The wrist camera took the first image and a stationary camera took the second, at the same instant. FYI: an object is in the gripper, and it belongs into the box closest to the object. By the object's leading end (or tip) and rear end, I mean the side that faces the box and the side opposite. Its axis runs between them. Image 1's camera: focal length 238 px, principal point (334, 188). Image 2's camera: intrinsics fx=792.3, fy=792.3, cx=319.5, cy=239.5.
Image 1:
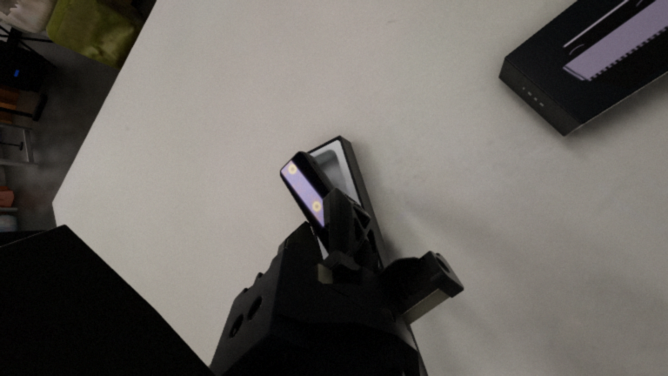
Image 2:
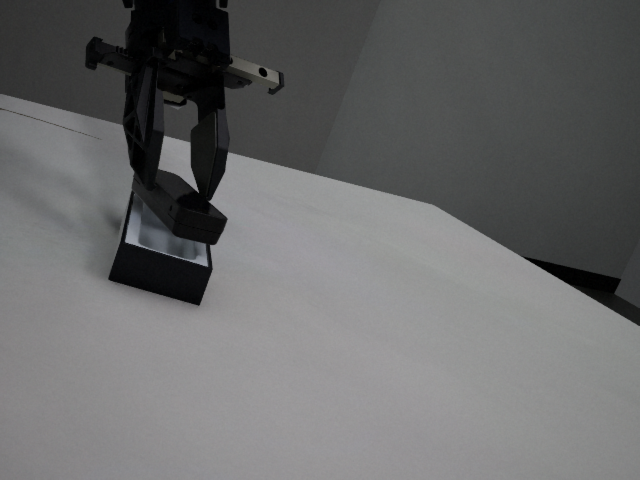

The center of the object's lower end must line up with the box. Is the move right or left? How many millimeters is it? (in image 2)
Right, 0.5 mm
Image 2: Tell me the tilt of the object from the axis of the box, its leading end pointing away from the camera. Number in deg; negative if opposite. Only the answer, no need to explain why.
-3
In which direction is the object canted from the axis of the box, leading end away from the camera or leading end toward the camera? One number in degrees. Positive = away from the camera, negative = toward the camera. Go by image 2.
-3
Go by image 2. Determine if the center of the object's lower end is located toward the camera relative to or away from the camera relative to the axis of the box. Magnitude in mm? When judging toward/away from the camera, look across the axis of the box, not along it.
Toward, 0.4 mm
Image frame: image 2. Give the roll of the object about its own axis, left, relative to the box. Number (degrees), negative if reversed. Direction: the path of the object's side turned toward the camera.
-18
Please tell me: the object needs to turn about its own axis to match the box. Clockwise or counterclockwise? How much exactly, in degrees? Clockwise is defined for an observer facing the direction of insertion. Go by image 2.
Clockwise, 18 deg
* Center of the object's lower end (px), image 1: (330, 207)
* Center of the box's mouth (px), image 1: (333, 208)
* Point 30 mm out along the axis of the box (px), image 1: (312, 207)
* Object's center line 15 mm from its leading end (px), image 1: (320, 208)
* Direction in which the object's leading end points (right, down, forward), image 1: [0.45, 0.03, 0.89]
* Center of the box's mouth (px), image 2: (168, 224)
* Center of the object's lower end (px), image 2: (170, 216)
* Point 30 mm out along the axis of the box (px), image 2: (185, 174)
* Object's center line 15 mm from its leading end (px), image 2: (179, 190)
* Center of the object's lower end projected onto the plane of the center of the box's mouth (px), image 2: (167, 224)
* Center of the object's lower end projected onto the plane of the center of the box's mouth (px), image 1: (334, 207)
